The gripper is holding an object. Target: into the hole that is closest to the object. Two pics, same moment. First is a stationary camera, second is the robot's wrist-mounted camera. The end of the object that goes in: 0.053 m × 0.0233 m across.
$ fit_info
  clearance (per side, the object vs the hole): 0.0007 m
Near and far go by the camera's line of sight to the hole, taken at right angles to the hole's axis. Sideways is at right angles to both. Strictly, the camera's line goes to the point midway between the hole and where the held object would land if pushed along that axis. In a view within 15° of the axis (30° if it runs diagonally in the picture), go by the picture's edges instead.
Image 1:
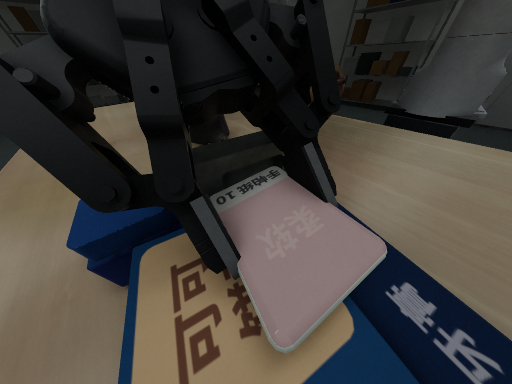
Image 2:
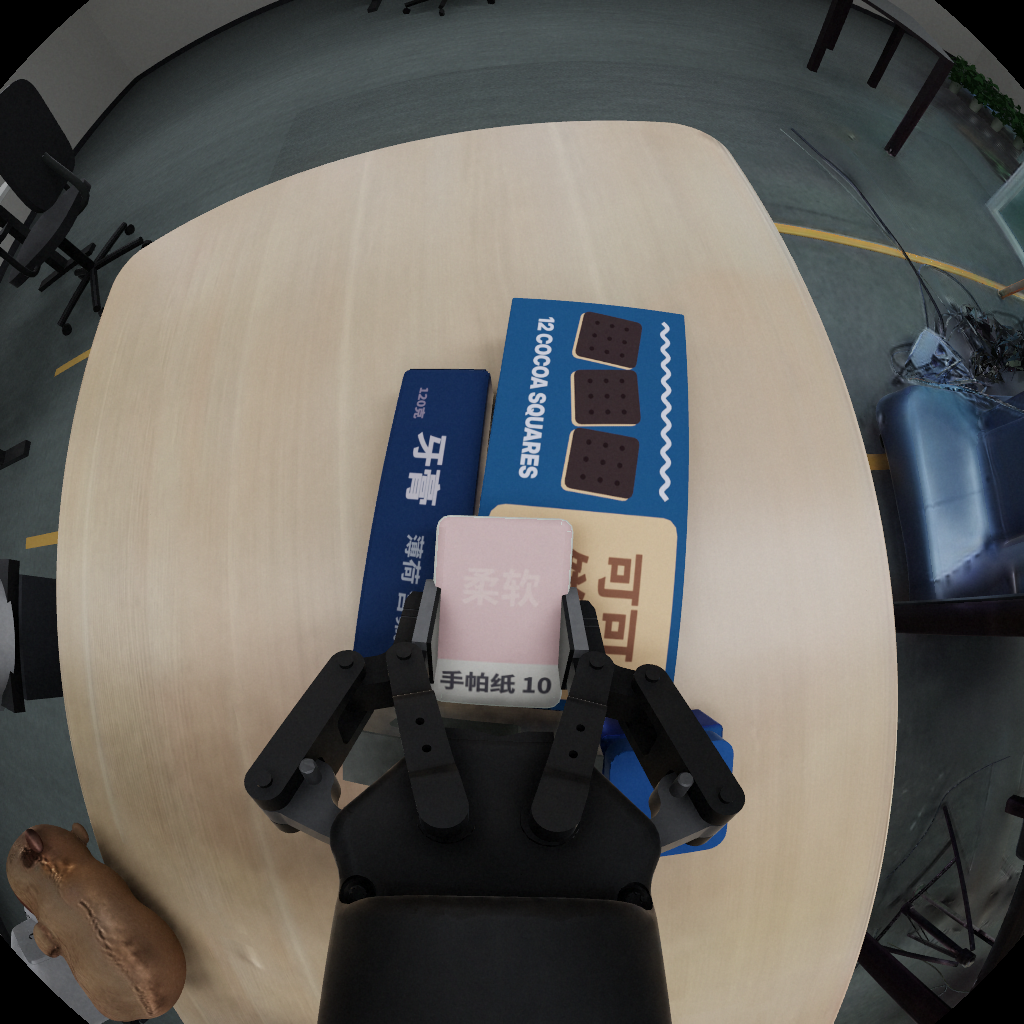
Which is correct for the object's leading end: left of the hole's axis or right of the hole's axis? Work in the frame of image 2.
right
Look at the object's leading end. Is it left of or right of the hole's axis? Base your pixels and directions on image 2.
right
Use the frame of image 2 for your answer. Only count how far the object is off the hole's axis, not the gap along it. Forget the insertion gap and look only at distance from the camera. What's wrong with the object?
Too close to the camera.
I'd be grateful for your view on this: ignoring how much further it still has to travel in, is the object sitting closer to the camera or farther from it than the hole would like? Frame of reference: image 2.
closer
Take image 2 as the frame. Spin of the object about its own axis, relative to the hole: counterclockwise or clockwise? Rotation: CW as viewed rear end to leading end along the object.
counterclockwise
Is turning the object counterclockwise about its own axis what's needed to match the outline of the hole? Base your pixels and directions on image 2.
no
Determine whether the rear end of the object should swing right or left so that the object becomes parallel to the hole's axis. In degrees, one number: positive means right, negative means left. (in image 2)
0
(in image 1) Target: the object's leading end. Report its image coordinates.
[245, 189]
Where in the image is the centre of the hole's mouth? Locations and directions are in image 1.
[255, 175]
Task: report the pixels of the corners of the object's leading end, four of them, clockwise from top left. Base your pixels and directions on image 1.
[207, 195], [273, 163], [275, 185], [218, 215]
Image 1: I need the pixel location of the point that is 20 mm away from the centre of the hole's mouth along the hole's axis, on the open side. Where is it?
[269, 189]
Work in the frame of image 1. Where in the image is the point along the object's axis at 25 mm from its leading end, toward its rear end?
[264, 213]
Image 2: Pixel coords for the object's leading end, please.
[493, 702]
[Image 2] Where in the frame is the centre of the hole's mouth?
[456, 726]
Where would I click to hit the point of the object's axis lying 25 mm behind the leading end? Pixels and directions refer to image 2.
[497, 642]
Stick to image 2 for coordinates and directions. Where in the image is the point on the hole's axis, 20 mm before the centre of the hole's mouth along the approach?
[458, 681]
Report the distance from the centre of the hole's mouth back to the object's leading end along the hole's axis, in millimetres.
13.2 mm
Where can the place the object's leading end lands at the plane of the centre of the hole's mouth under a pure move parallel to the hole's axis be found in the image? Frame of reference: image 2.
[492, 731]
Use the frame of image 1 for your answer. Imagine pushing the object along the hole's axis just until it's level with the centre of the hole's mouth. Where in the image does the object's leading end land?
[237, 180]
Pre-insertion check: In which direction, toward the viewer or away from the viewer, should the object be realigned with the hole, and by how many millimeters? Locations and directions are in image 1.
Away from the viewer, 9.5 mm
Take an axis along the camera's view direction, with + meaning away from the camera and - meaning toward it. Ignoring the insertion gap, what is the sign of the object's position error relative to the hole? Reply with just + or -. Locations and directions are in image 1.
-
